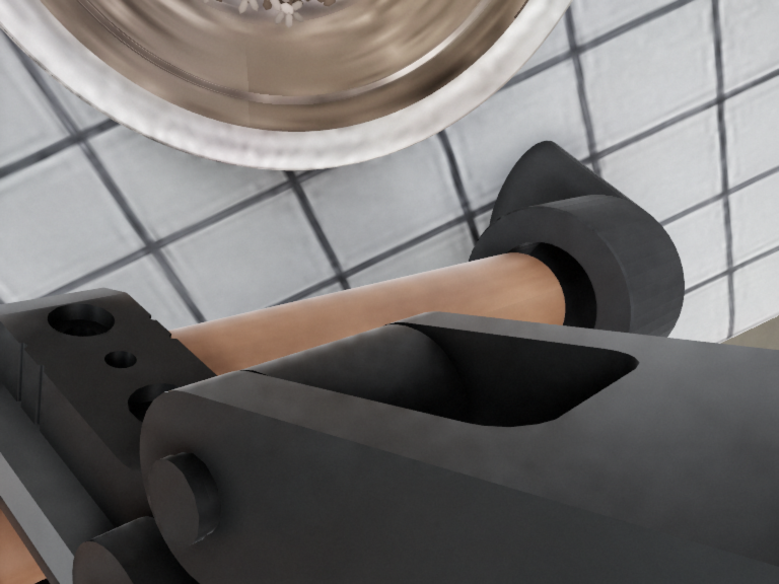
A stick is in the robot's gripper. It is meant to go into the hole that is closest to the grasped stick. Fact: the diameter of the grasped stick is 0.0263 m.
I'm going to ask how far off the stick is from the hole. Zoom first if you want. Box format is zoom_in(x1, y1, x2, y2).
zoom_in(370, 120, 630, 380)
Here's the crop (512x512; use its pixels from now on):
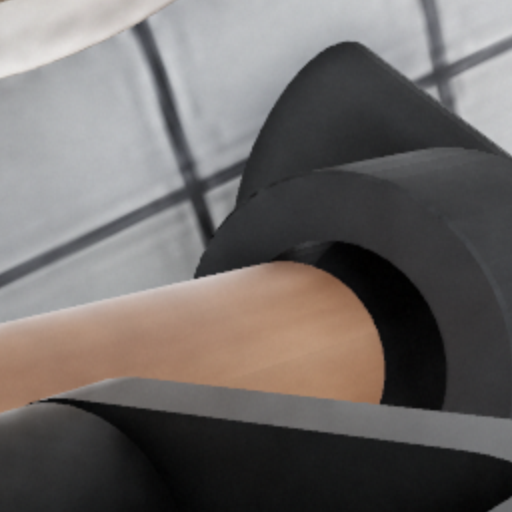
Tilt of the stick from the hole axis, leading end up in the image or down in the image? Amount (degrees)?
down, 1°
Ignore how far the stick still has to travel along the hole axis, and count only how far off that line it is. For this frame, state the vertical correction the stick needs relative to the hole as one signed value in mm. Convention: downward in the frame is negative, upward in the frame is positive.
-1.7 mm
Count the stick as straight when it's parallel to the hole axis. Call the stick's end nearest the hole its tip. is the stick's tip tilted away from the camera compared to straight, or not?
yes
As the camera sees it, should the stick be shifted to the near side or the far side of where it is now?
the near side
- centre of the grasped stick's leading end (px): [297, 359]
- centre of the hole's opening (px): [334, 360]
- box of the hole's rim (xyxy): [235, 240, 446, 476]
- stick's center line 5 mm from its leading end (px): [277, 366]
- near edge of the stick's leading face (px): [381, 327]
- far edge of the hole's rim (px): [244, 393]
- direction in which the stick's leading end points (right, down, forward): [0.65, -0.16, 0.74]
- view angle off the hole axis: 34°
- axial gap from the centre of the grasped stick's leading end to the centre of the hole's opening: 1.3 mm
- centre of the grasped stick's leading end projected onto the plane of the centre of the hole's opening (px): [303, 357]
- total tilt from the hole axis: 4°
